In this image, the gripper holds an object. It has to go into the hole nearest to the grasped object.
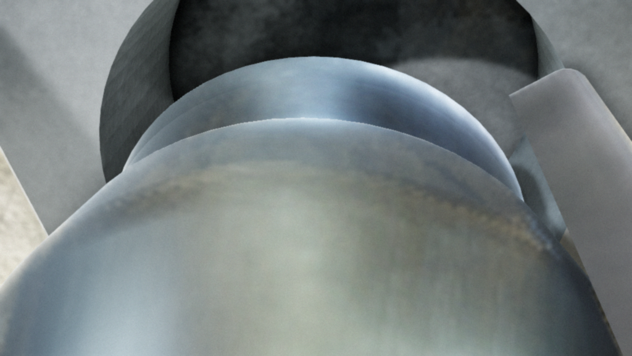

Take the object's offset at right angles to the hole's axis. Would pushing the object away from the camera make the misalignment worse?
Yes

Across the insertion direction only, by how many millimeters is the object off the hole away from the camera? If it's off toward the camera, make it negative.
+8.3 mm

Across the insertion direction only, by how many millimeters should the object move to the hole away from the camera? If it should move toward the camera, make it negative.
-8.3 mm

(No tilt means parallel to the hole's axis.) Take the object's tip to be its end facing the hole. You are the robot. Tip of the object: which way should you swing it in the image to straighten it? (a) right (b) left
a

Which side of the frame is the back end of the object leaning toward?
Right

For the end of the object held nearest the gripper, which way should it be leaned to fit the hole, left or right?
left
